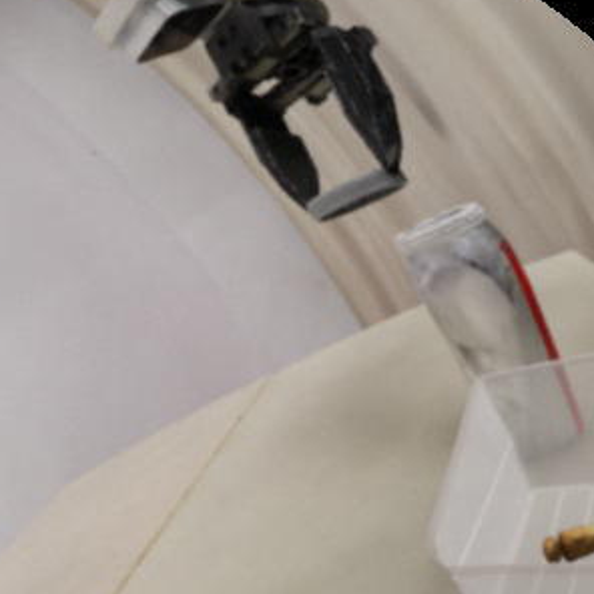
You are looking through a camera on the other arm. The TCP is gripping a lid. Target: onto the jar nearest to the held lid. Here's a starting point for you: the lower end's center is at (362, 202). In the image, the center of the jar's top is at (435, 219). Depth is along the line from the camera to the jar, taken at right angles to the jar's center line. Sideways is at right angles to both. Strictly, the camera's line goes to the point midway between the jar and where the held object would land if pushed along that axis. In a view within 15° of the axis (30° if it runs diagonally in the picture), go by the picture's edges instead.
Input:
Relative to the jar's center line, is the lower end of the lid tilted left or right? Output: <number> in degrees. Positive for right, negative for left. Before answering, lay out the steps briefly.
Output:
Lower end at (362, 202)
10 mm back along its center line: (350, 184)
If it were straight, that would be at (349, 184)
The difference has a component of 1.1 px right
At about 1.99 px/mm, that's 1.1 / 1.99 = 0.6 mm
Its top leans asin(0.6 / 10) = 3° that way, so its lower end points left
Final answer: -3
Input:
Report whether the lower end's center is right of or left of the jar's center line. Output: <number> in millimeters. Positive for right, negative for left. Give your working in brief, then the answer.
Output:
Lower end at (362, 202), jar at (435, 219)
Gap along the axis ≈ 20.0 mm
Pushed straight on, it lands at (386, 239)
Its miss has a component of 51.8 px left
Scale that way ≈ 2.02 px/mm
Offset = 51.8 / 2.02 = 25.6 mm
Final answer: -25.6
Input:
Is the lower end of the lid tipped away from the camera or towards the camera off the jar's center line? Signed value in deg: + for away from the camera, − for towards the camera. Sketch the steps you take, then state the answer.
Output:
If it were straight, the lid would be seen about 90° from end-on
It's seen about 95° from end-on
Its top leans 95 - 90 = 5° away from the camera, so its lower end points towards the camera
Final answer: -5
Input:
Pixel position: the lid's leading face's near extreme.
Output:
(357, 199)
